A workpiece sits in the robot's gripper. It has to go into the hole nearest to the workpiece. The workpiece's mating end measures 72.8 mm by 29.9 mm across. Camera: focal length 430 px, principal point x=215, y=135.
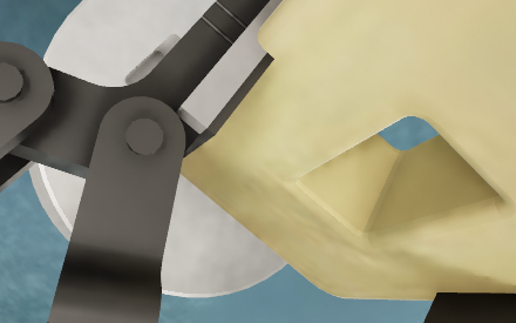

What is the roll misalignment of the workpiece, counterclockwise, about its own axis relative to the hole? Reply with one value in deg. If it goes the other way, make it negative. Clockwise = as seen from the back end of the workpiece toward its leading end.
3

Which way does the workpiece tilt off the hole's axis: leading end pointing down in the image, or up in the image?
down

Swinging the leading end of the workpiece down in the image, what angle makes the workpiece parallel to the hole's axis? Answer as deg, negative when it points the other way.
-9

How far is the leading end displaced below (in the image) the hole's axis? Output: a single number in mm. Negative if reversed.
27

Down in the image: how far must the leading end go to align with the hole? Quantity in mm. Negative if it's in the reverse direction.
-27

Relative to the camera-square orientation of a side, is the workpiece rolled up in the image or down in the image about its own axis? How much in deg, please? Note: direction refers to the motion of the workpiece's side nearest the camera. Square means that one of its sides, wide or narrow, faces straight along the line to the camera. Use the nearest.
down, 33°

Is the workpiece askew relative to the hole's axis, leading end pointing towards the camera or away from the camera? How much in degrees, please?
away, 1°

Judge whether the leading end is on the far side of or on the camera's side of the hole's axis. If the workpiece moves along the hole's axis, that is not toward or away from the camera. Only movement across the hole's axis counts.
camera's side

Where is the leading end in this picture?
x=264, y=190

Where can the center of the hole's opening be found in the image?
x=212, y=123

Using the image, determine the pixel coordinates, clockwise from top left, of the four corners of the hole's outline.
x=121, y=79, x=174, y=31, x=289, y=160, x=249, y=213

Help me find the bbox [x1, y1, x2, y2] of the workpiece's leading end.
[162, 95, 351, 289]

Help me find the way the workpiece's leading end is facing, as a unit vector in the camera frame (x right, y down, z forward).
[-0.39, 0.30, 0.87]

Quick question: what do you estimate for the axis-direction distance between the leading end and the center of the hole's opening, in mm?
36 mm

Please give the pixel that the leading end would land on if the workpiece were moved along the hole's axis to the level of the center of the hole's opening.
x=214, y=193

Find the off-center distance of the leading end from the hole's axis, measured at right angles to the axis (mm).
28 mm

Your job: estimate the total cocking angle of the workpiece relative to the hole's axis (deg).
9°
